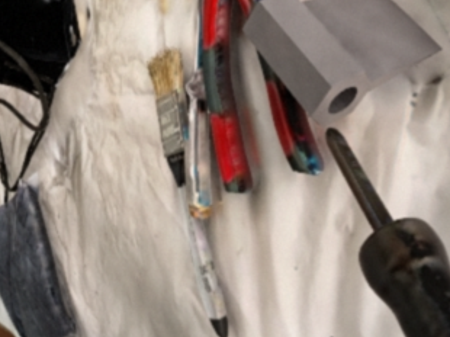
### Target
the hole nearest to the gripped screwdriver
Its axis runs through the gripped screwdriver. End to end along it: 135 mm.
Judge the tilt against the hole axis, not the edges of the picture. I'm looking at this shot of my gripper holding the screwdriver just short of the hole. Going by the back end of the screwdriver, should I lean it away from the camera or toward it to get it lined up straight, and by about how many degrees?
Away from the camera, 27°

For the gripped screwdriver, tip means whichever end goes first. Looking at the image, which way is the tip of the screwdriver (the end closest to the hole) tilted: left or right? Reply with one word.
right

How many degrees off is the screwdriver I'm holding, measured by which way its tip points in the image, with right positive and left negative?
7°

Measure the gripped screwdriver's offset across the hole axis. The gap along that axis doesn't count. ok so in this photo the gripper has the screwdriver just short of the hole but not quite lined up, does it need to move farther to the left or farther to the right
farther to the right
